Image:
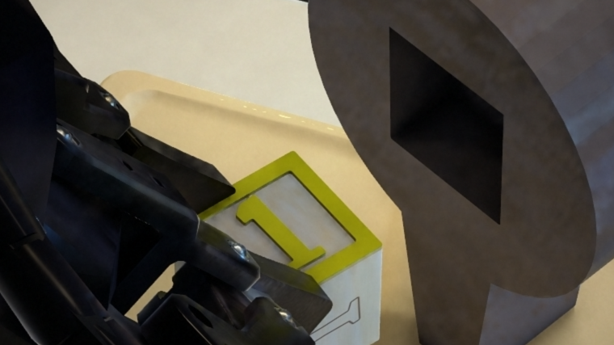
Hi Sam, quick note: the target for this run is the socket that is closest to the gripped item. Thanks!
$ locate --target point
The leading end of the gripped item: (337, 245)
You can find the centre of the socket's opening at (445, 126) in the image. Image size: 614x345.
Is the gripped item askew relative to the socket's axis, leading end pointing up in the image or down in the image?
Down

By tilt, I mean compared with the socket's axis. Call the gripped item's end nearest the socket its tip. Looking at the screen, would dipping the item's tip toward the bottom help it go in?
No

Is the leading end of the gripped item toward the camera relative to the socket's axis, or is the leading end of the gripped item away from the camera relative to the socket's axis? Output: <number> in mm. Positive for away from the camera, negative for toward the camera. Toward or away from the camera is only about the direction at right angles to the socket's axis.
11.9

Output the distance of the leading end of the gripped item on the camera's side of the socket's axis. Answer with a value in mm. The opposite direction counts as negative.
-11.9

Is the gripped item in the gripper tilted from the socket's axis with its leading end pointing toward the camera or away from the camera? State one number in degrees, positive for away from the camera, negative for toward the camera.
-2.3

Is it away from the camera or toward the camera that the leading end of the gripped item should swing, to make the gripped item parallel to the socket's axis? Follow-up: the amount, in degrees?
Away, 2.3 deg

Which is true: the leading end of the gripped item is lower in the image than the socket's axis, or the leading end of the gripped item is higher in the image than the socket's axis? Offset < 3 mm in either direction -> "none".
Lower

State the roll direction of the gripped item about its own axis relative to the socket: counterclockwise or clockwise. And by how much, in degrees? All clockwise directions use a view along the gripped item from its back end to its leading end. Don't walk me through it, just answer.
Clockwise, 1.7 deg

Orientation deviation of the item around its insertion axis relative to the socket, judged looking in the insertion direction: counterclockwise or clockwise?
clockwise

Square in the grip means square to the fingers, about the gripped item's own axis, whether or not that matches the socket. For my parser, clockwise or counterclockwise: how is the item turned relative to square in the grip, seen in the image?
counterclockwise

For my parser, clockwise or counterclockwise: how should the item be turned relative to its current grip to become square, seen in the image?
clockwise
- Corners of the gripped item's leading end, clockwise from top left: (293, 149), (383, 244), (380, 339), (293, 246)
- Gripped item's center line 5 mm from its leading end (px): (316, 257)
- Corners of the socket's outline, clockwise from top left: (389, 26), (503, 114), (500, 225), (390, 138)
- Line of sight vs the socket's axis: 62.8 deg
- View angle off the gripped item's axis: 68.2 deg
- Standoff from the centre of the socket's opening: 28.5 mm
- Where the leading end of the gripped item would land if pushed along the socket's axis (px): (441, 168)
